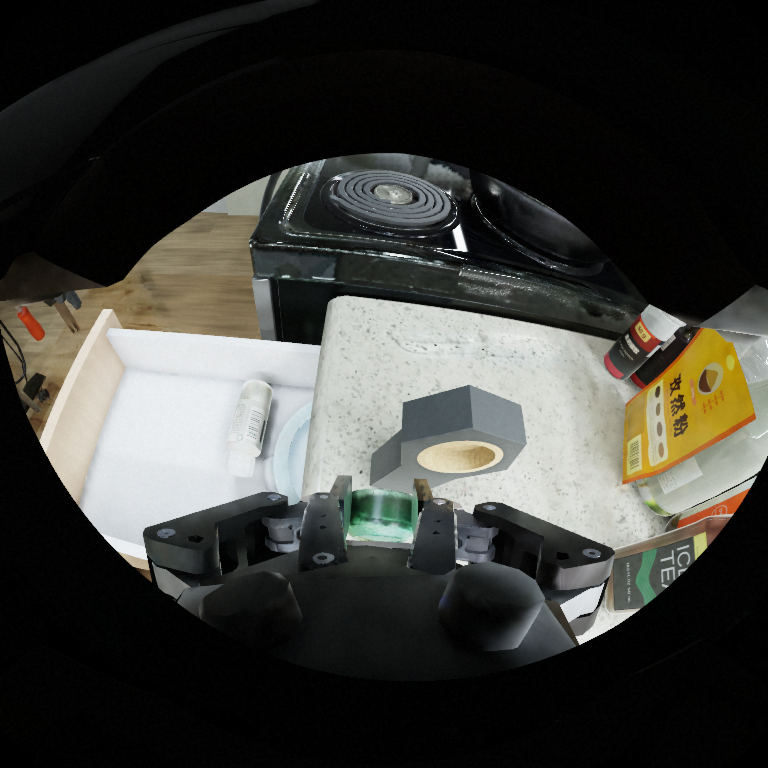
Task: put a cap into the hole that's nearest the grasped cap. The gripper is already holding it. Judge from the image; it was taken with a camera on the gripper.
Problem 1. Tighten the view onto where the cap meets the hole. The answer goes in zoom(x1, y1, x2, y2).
zoom(220, 330, 600, 710)
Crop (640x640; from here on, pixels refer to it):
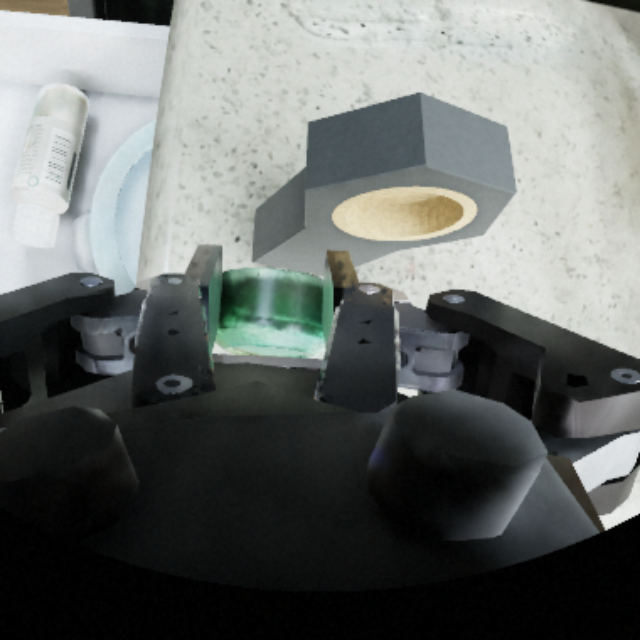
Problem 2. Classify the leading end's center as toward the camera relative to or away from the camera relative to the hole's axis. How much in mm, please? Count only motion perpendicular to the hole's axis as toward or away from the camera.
toward, 6.7 mm
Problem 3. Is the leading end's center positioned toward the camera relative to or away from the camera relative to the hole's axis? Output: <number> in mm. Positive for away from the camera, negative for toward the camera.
-6.7
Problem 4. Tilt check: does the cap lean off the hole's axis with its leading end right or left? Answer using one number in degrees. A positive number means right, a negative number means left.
1.0
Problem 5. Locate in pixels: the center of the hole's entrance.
(404, 216)
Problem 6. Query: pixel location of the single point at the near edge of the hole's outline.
(410, 192)
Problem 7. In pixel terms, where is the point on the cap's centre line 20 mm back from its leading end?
(268, 344)
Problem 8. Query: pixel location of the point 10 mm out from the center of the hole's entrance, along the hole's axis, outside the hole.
(405, 243)
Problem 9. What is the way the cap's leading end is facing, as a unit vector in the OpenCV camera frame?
[0.07, -0.83, 0.55]
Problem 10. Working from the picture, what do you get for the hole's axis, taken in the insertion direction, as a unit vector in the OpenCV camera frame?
[0.06, -0.83, 0.55]
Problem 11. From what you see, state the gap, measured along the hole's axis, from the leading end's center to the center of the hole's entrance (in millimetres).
26.6 mm
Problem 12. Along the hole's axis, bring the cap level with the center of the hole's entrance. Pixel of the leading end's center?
(278, 209)
